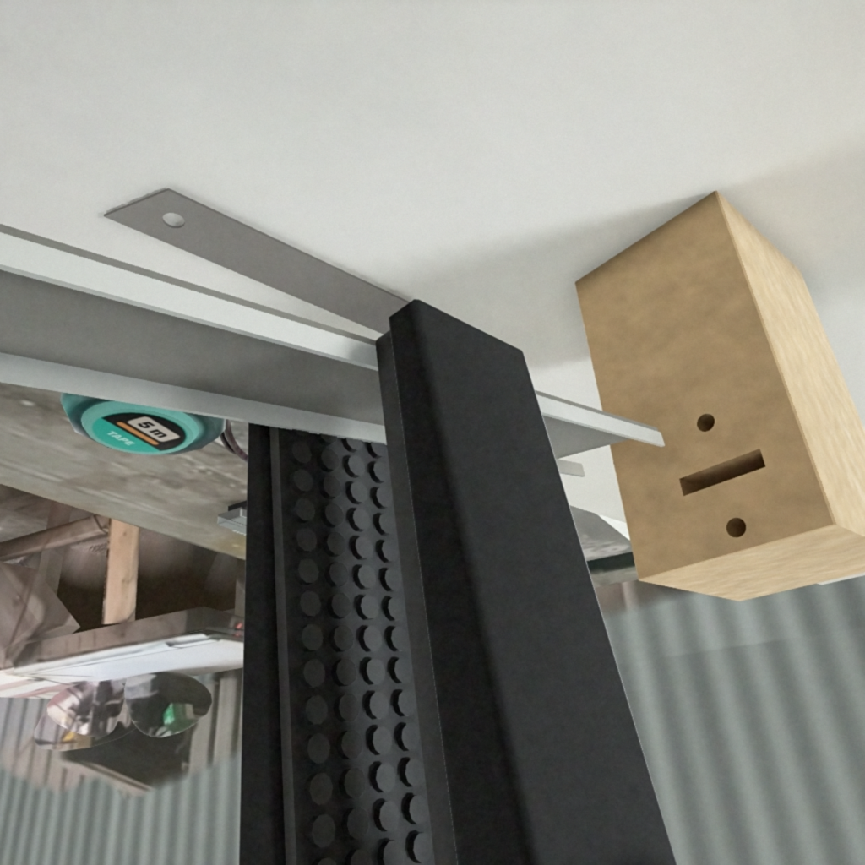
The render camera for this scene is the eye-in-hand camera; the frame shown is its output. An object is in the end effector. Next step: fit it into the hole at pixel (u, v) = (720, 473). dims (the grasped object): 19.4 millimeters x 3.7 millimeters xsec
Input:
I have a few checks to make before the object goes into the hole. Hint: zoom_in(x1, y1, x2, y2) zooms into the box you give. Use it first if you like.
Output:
zoom_in(480, 250, 830, 600)
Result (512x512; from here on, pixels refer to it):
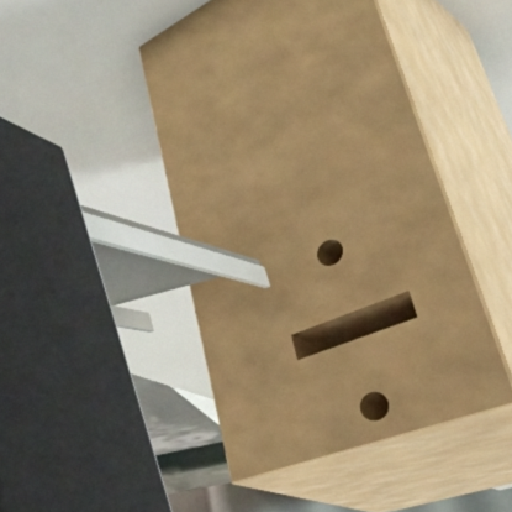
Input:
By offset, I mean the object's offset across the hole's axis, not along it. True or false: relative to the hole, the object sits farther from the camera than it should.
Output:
True
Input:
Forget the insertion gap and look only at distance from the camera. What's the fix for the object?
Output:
Move it toward the camera.
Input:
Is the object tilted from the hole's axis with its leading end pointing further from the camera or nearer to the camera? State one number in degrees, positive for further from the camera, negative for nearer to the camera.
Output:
8.7
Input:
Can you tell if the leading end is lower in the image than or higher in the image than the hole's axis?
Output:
lower
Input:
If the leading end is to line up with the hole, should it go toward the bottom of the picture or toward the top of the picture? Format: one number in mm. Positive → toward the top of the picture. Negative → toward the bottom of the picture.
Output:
5
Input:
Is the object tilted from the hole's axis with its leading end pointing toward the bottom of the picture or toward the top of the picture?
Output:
up
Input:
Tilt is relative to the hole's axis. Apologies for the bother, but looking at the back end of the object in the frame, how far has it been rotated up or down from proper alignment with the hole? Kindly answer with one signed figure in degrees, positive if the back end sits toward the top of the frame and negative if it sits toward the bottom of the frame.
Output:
-4.1°
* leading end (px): (204, 298)
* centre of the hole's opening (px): (351, 326)
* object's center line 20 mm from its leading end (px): (129, 281)
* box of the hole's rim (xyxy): [290, 290, 417, 360]
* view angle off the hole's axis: 29.2 degrees
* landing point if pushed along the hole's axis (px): (316, 343)
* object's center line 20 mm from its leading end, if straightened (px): (116, 263)
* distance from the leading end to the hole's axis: 6 mm
